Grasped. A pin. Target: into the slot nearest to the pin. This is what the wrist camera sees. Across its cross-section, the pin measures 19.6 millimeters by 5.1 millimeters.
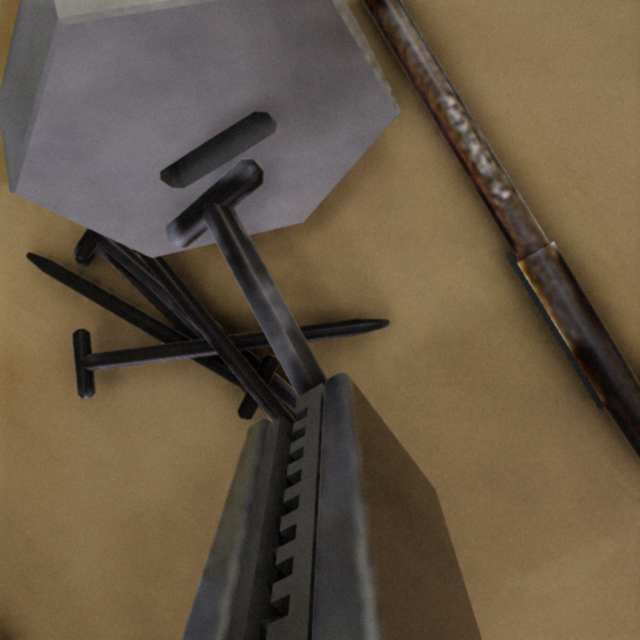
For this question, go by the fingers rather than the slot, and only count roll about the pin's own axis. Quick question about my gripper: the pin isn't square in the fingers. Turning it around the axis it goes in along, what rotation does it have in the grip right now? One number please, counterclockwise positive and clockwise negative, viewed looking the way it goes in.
10.1°

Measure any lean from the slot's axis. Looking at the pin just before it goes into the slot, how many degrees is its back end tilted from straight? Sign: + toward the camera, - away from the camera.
-8.9°

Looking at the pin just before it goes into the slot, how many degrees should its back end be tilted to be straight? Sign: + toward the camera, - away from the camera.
+8.9°

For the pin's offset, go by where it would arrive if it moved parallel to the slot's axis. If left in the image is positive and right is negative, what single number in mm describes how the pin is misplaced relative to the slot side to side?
+3 mm

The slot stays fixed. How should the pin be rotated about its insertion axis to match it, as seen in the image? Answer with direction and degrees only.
clockwise 9.2 degrees

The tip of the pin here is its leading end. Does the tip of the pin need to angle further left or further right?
Further right

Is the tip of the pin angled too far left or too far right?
Too far left

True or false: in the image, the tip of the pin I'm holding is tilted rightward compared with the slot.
False
